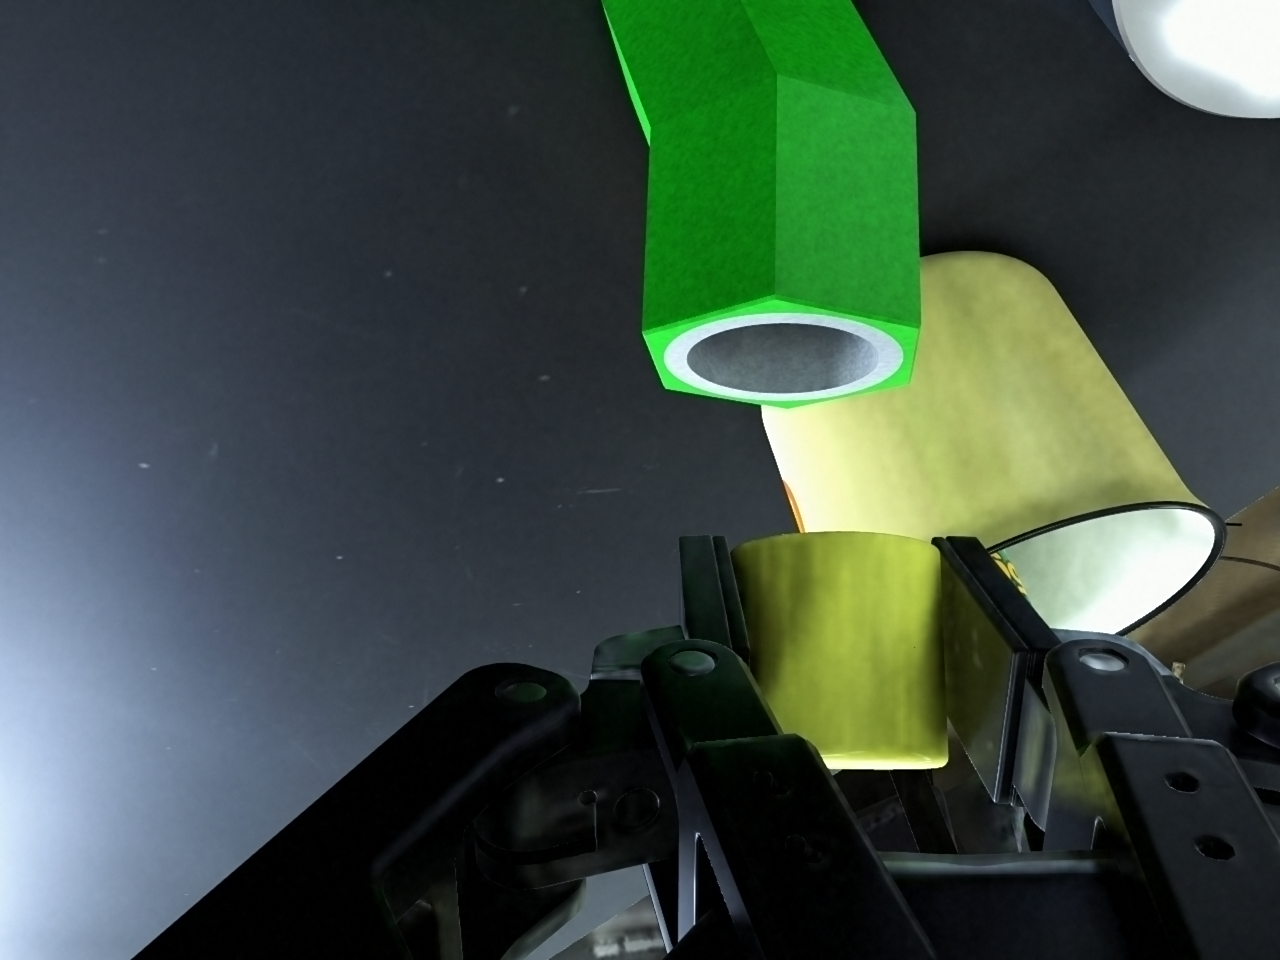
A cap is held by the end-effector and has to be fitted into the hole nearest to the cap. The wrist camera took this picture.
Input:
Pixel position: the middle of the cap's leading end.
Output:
(833, 554)

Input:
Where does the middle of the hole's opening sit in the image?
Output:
(782, 361)

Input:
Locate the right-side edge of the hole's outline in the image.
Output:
(879, 359)

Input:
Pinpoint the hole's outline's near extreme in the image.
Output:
(780, 323)

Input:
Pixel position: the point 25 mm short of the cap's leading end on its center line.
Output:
(836, 730)

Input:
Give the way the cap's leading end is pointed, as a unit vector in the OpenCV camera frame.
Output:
[0.03, -0.96, 0.28]

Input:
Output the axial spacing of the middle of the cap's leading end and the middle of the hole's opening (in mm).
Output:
34 mm

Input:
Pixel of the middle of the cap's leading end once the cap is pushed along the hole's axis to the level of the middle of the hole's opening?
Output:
(831, 336)

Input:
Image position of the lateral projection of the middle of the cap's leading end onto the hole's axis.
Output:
(780, 567)

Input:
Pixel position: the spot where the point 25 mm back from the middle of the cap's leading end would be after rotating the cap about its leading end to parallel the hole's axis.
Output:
(833, 730)

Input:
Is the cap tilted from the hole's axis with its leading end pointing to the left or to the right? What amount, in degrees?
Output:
Left, 1°

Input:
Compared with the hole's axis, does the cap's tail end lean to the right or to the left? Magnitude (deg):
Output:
Right, 1°

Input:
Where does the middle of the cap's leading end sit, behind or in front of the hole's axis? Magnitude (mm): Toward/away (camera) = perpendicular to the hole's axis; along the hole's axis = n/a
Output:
In front, 10 mm

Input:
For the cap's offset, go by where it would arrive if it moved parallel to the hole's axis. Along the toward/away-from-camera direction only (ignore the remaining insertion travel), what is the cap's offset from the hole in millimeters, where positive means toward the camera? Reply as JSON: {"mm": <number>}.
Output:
{"mm": 10}

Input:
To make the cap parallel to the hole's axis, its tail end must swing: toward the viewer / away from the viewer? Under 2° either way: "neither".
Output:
neither

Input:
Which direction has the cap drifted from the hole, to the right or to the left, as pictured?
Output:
It has drifted to the right.

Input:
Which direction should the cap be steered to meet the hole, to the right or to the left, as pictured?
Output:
It should be steered to the left.

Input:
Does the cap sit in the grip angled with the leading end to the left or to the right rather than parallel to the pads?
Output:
Right
